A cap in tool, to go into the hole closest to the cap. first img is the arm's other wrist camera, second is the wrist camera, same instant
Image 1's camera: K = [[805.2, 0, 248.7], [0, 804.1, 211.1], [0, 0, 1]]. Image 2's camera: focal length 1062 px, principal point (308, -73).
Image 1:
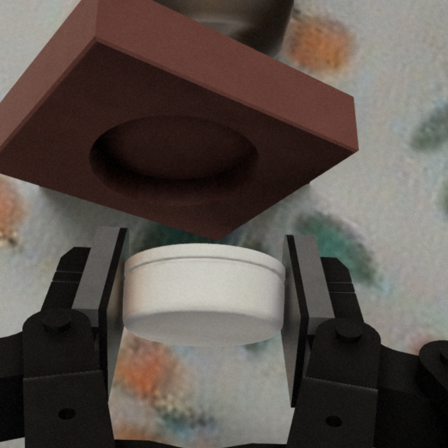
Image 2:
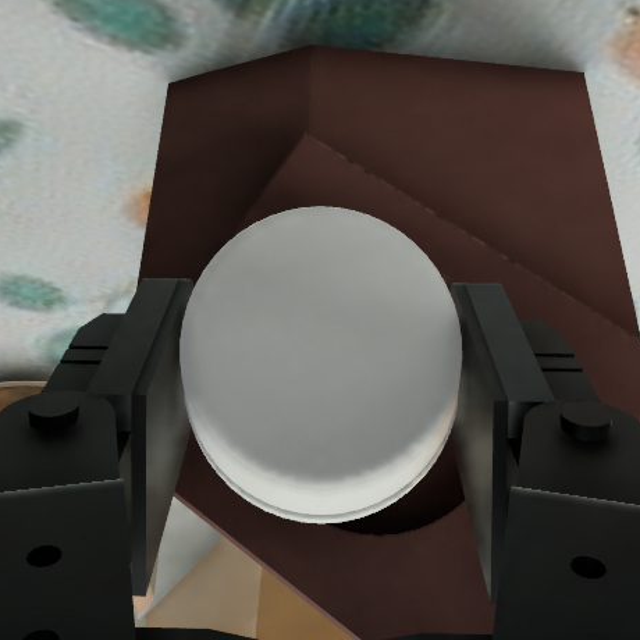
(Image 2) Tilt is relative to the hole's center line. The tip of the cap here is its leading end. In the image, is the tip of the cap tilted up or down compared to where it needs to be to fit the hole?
down

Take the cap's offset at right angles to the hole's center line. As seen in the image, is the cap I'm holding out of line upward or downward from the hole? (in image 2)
downward

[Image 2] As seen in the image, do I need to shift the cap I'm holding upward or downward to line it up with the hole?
upward

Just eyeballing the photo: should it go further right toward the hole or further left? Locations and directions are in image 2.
It should go further right.

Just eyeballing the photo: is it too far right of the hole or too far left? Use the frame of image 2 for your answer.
It's too far left.

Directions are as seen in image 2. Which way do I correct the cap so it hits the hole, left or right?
right
